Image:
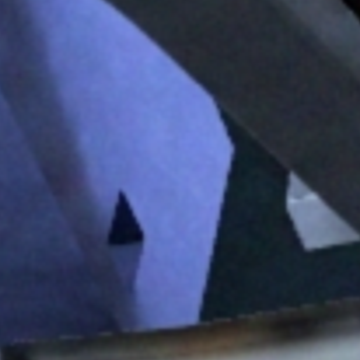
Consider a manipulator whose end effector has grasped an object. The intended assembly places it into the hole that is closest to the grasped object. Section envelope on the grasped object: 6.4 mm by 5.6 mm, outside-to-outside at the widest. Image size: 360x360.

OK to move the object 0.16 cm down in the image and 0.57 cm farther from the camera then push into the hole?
No. Swing the object's rear end 4 degrees down in the image, pivoting on its leading end. Then make that move, and slide it straight in.
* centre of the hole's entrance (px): x=126, y=242
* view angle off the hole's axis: 69 degrees
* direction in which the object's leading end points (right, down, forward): [-0.90, 0.17, 0.41]
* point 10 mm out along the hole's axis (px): x=238, y=228
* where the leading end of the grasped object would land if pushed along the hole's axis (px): x=98, y=225
